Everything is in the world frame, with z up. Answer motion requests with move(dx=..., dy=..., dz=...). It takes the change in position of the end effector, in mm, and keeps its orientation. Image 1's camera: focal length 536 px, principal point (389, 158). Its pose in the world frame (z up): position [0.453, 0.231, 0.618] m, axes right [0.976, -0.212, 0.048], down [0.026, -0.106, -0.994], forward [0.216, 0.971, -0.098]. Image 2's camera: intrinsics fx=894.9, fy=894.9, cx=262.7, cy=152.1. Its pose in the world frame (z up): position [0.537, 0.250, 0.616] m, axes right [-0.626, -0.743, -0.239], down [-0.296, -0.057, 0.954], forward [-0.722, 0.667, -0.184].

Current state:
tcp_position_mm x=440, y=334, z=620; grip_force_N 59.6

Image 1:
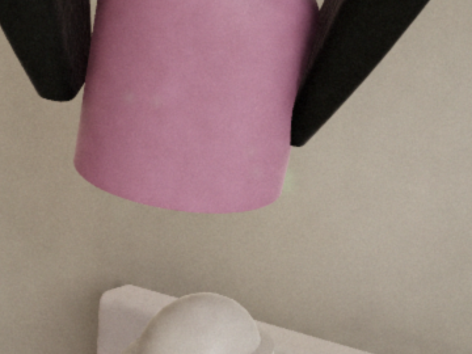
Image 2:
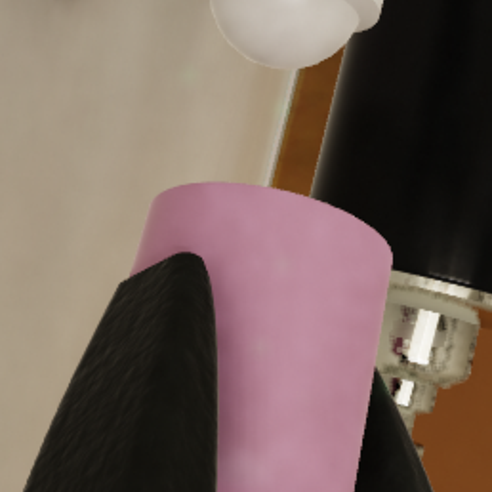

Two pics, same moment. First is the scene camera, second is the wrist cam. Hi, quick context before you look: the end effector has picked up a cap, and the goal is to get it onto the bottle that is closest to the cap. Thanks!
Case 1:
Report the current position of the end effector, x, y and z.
x=440, y=334, z=620
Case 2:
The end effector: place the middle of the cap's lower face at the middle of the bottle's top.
move(dx=2, dy=7, dz=-27)
